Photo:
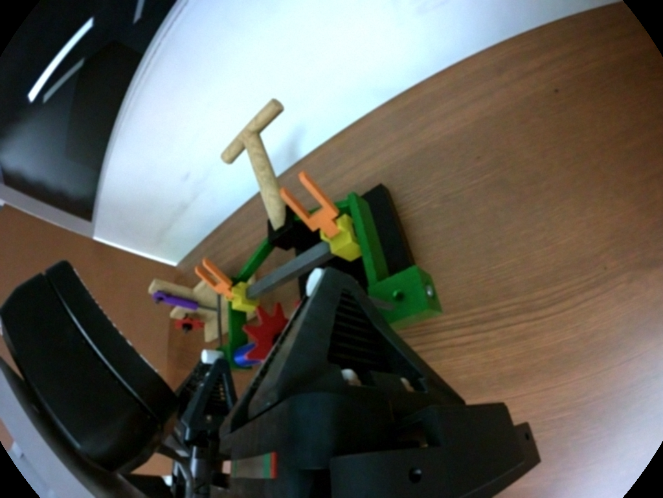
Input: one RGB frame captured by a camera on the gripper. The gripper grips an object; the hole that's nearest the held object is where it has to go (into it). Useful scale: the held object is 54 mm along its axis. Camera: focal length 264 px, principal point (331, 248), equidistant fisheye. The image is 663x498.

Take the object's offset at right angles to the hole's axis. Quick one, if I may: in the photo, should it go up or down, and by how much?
Up, 7.4 mm
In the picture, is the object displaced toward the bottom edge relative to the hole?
Yes
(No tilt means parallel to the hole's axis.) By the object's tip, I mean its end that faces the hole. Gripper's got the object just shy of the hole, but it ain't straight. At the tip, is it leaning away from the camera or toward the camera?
Toward
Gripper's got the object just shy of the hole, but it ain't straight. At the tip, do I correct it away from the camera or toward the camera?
Away
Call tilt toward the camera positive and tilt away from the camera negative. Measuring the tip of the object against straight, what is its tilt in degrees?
+20°
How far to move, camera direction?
1.9 mm away from the camera.
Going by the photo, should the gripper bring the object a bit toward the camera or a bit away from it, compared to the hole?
A bit away from the camera, 1.9 mm.
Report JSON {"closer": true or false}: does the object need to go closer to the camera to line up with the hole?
{"closer": false}
